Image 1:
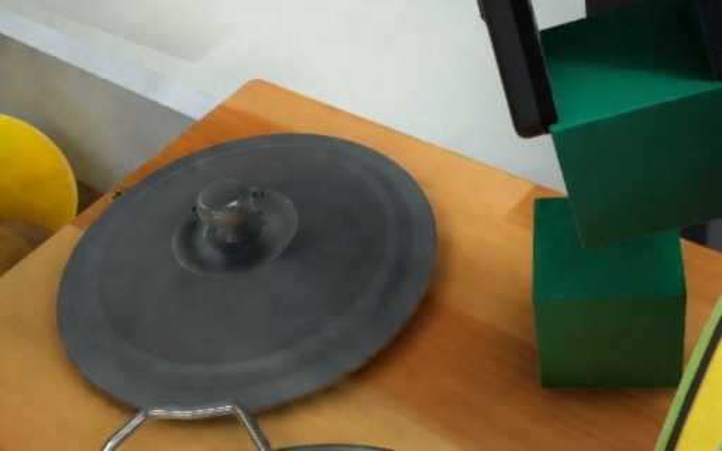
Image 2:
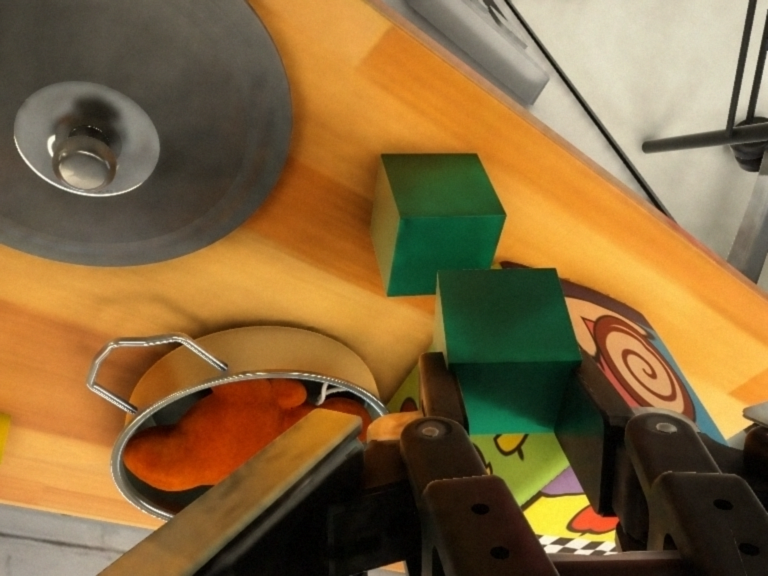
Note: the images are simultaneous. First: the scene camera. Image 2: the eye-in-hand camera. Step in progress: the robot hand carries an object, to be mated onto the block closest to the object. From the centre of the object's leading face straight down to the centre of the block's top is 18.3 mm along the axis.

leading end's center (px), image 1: (648, 178)
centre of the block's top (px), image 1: (605, 243)
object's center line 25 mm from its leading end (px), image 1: (627, 76)
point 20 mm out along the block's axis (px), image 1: (603, 169)
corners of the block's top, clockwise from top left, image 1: (532, 196), (675, 190), (688, 295), (531, 299)
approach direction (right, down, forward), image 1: [0.17, 0.71, 0.68]
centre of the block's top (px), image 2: (445, 257)
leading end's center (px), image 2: (491, 307)
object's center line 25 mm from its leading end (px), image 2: (505, 386)
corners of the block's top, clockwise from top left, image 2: (400, 217), (508, 214), (484, 293), (386, 298)
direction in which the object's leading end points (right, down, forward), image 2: [-0.03, -0.72, 0.70]
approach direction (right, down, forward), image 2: [-0.18, -0.70, 0.69]
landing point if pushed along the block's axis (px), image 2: (472, 260)
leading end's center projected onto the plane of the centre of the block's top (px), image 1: (647, 246)
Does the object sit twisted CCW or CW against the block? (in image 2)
It sits twisted 7° CCW.
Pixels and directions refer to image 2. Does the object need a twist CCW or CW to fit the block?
It needs a 7° twist CW.
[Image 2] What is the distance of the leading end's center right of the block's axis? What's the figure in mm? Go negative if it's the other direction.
7
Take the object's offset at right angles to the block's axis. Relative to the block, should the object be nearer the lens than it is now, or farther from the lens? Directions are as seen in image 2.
Nearer
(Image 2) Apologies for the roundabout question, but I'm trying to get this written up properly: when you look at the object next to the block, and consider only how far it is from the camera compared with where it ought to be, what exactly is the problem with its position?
It's too far from the camera
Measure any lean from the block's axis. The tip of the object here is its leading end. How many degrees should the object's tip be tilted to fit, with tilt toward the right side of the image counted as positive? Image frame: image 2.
-9°
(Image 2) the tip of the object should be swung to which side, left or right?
left
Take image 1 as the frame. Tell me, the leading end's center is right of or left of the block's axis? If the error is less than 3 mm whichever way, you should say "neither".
right
